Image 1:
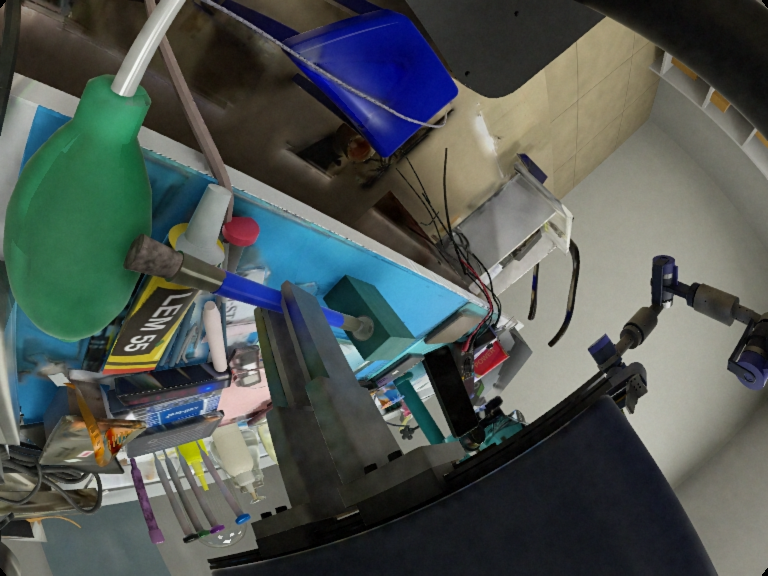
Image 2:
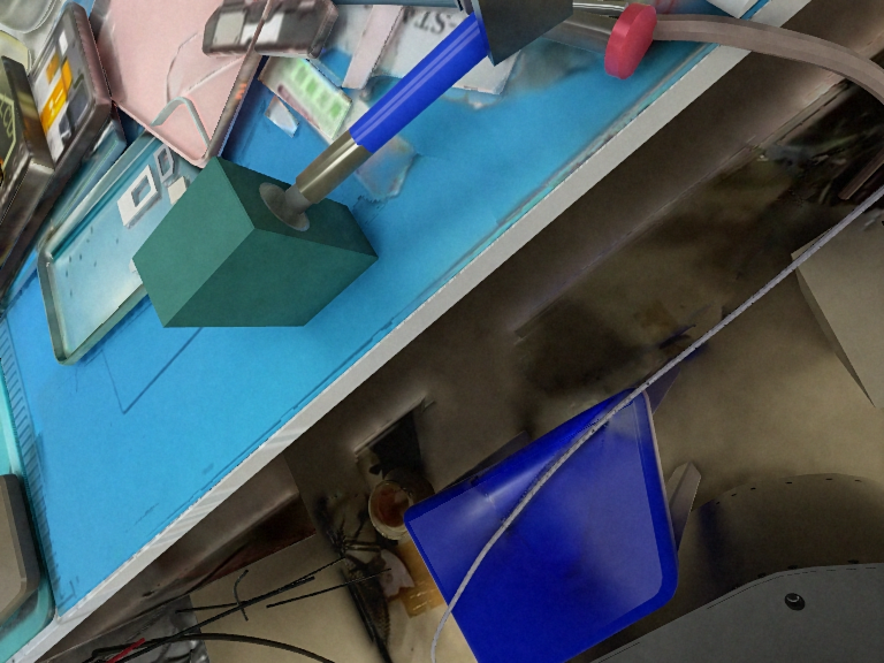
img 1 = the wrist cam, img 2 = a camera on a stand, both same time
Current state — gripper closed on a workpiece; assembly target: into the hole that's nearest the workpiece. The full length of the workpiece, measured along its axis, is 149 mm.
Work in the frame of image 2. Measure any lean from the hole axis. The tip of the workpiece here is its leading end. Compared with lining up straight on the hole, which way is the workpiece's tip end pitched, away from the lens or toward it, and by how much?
Away from the lens, 5°

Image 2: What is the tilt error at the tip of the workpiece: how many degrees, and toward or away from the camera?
5° away from the camera

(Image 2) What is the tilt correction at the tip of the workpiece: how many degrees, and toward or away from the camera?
5° toward the camera

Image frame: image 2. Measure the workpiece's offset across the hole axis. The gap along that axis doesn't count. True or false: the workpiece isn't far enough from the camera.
False

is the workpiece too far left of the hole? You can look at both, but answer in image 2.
no

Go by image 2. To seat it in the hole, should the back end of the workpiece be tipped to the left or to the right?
left
